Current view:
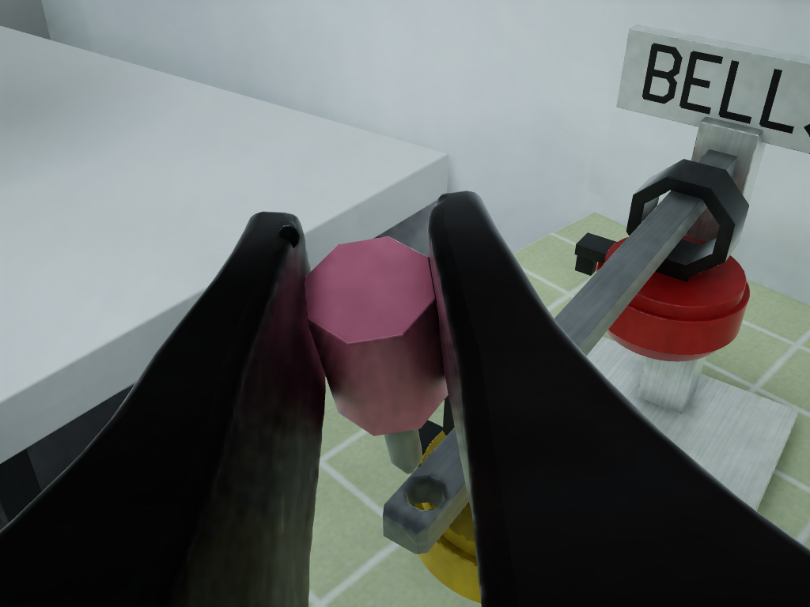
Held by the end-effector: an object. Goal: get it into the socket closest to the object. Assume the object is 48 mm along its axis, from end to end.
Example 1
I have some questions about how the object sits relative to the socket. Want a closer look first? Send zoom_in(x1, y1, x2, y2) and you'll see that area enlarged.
zoom_in(240, 247, 600, 607)
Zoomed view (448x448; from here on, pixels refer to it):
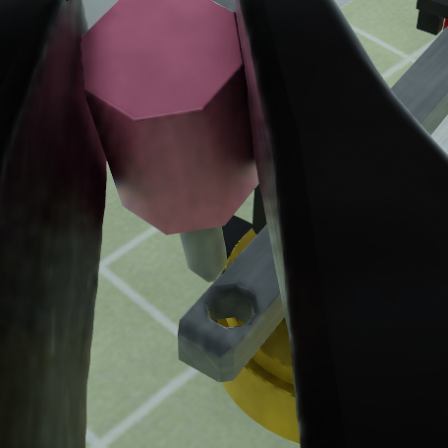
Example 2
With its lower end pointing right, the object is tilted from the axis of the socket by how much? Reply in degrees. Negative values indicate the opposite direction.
5.9
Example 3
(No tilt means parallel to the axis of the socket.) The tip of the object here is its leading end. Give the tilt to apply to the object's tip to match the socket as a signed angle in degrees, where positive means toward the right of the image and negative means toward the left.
-5.9°
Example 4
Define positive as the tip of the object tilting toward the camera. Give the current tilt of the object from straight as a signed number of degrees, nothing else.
-18.0
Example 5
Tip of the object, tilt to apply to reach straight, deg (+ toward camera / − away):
18.0°
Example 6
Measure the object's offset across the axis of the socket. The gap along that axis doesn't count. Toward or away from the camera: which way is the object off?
Toward the camera
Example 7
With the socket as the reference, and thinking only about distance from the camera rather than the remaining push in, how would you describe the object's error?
Closer to the camera than the target
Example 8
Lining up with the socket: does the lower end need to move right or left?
Right
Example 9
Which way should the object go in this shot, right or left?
It should go right.
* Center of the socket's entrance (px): (230, 305)
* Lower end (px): (210, 275)
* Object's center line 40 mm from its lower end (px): (171, 98)
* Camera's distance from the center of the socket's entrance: 14.8 cm
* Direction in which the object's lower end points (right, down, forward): [0.10, 0.60, 0.80]
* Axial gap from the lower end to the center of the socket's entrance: 10.4 mm
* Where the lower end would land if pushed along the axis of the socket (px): (209, 328)
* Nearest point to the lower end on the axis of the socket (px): (232, 252)
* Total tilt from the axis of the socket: 18.9°
